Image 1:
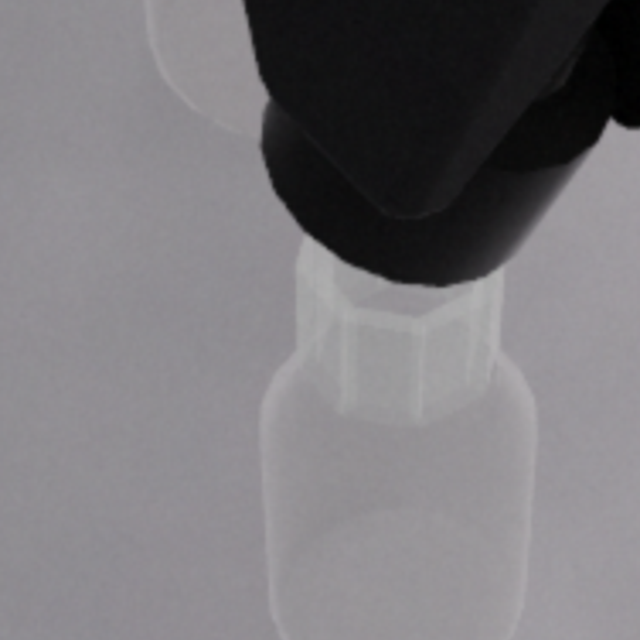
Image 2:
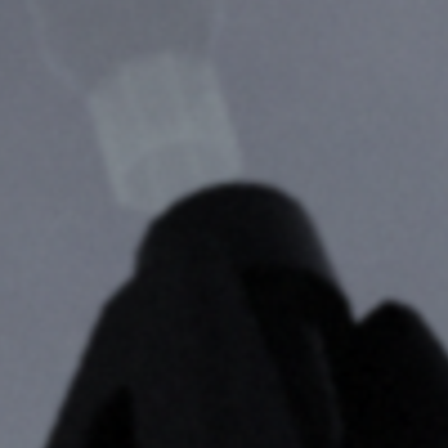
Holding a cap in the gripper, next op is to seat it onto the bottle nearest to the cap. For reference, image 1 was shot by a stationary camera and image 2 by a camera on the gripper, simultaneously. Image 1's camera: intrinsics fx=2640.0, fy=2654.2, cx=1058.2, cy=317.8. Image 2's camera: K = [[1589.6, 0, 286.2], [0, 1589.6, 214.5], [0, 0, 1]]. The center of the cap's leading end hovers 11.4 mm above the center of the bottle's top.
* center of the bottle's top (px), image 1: [403, 252]
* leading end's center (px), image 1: [401, 166]
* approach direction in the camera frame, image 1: [-0.19, 0.62, 0.76]
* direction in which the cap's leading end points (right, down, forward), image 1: [-0.53, 0.52, 0.67]
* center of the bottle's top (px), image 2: [176, 174]
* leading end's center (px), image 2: [227, 259]
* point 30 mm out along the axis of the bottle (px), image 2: [256, 436]
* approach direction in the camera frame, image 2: [-0.28, -0.81, 0.52]
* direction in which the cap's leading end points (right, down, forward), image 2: [-0.23, -0.57, 0.79]
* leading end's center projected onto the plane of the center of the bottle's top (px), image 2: [197, 166]
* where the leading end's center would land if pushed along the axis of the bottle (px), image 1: [400, 278]
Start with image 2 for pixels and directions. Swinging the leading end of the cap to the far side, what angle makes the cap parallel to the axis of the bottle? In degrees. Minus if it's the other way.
-21
